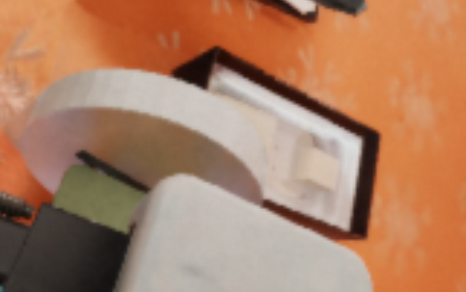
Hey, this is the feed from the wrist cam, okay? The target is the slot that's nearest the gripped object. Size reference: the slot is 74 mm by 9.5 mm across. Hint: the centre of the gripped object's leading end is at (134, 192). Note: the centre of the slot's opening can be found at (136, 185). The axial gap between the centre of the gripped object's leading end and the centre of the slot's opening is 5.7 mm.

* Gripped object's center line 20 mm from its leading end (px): (125, 223)
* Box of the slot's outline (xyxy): [73, 149, 195, 217]
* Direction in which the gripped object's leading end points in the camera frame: [0.24, -0.73, 0.65]
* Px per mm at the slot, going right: 1.9
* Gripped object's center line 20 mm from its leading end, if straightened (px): (124, 227)
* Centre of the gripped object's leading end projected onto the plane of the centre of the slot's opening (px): (137, 182)
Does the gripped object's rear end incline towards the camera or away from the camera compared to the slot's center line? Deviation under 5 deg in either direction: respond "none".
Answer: Towards
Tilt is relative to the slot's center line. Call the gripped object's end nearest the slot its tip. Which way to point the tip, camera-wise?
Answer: Toward the camera.
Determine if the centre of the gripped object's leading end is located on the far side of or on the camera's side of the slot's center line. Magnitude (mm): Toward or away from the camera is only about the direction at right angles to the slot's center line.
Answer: Unclear from this view: probably between 16.0 mm to the camera's side and 2.0 mm to the camera's side. A closer look or another angle would help.
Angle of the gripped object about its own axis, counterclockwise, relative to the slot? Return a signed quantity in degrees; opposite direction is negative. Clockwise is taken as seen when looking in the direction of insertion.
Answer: 14.9
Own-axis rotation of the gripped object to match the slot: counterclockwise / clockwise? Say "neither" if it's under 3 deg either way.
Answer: Clockwise
